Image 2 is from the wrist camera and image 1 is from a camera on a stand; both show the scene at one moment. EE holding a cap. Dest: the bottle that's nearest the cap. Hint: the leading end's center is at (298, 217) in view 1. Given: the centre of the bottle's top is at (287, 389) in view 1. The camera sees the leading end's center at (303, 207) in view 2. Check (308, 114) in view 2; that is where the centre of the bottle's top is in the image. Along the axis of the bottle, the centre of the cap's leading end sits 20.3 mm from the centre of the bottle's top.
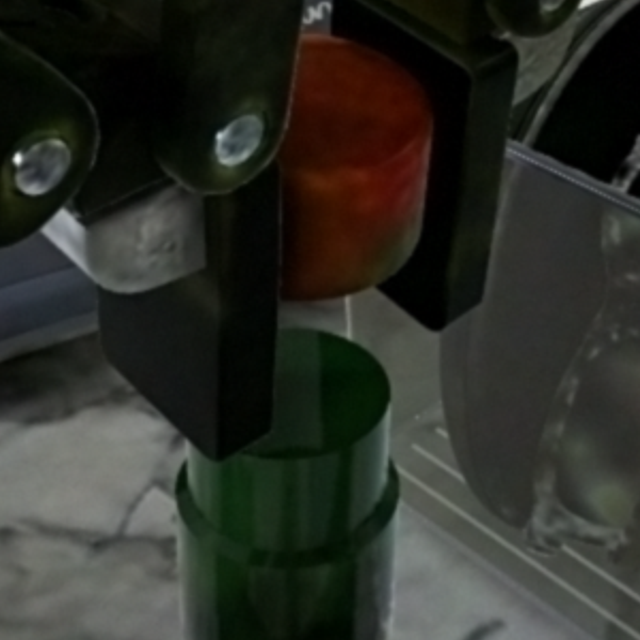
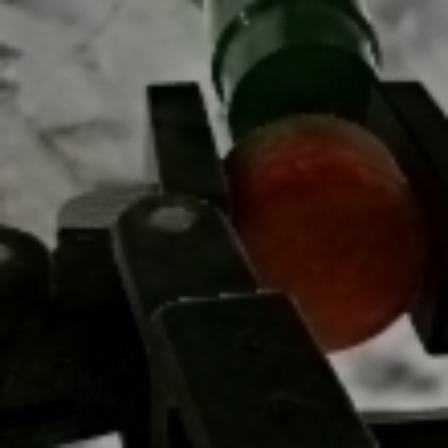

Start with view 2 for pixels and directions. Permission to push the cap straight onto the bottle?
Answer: Not yet. Tilt the cap's tail end 6° to the left and 6° further from the camera, pivoting on its leading end. Move the cap 3.3 mm to the right and 0.7 mm nearer to the camera. Then push it straight on.
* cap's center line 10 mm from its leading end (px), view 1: (301, 142)
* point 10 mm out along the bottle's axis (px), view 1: (286, 315)
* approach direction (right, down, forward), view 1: [-0.03, 0.88, 0.48]
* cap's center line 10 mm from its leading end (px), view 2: (319, 245)
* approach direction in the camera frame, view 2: [0.02, -0.51, 0.86]
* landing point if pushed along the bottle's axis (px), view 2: (286, 124)
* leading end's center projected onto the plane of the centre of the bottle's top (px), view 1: (299, 371)
